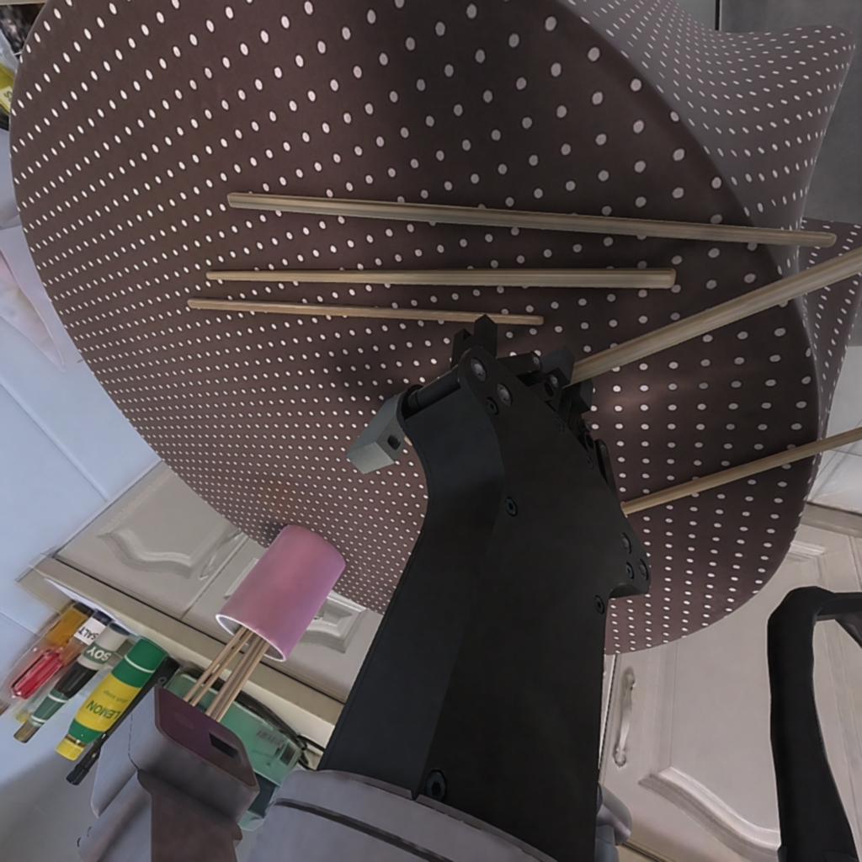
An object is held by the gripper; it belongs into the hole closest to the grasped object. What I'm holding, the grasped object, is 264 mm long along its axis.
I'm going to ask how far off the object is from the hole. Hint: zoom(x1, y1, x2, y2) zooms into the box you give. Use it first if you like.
zoom(340, 390, 440, 490)
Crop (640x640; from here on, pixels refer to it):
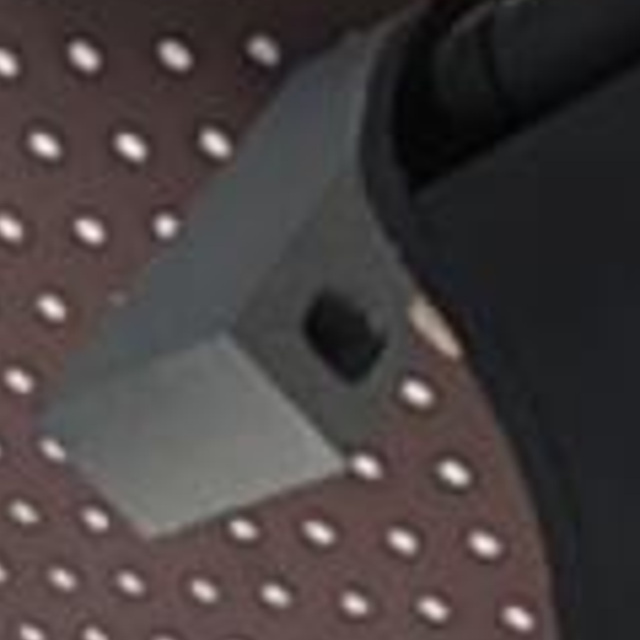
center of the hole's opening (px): (345, 331)
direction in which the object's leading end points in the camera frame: [-0.63, 0.25, 0.73]
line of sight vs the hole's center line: 42°
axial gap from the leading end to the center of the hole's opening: 13.9 mm
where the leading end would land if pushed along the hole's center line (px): (337, 355)
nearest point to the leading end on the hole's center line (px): (446, 290)
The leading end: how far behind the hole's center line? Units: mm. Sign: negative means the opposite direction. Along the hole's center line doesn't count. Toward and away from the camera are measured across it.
-2.0
